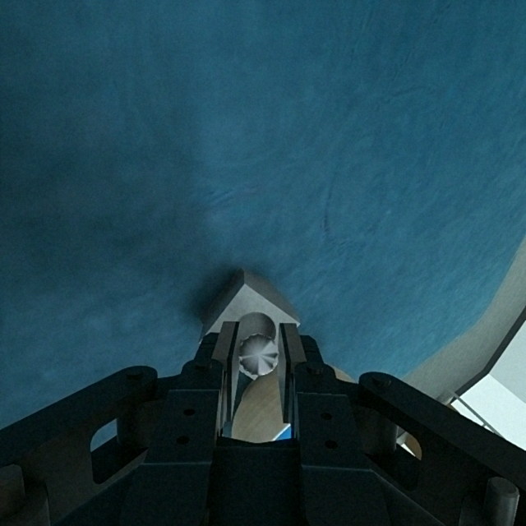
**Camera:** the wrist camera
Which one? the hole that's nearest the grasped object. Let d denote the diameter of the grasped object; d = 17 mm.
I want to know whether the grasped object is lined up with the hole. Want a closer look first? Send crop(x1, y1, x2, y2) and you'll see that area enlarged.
crop(200, 230, 370, 400)
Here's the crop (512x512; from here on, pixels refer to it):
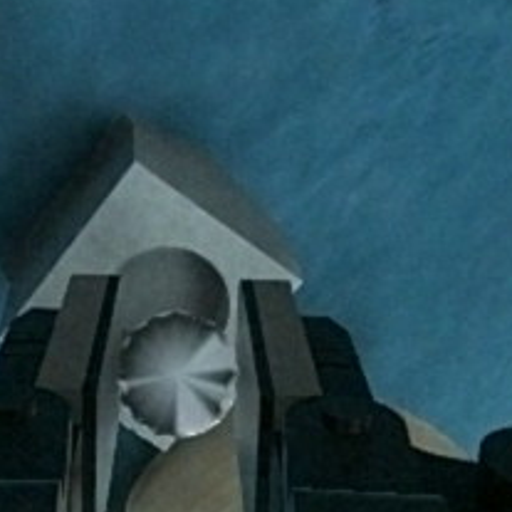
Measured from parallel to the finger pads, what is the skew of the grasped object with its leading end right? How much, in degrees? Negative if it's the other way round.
1
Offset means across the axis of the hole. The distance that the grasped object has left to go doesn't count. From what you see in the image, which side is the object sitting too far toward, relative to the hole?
The right
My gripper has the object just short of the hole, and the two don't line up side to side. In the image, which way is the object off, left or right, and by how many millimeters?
Right, 1 mm
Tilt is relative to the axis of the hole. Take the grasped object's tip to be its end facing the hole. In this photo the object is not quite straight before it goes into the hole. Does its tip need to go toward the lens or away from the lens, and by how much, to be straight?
Toward the lens, 25°
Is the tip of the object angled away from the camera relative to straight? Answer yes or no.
yes
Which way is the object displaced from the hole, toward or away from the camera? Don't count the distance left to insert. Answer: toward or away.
toward
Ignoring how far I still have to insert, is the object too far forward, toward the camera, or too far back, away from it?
It's too far forward.
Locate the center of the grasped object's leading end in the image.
[178, 373]
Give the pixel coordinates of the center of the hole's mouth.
[166, 307]
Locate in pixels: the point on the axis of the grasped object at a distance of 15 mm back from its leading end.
[177, 374]
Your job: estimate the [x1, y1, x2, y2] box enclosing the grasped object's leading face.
[118, 312, 238, 435]
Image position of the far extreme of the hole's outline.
[172, 366]
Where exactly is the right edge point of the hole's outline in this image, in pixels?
[230, 300]
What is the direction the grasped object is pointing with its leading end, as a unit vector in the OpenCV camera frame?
[0.00, 0.22, 0.97]
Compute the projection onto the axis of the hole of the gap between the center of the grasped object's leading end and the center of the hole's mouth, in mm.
36 mm
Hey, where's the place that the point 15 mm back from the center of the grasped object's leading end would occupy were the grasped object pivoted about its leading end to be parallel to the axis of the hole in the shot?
[183, 424]
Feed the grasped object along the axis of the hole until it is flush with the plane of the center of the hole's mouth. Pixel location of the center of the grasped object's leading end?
[169, 281]
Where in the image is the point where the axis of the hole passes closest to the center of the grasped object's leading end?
[174, 403]
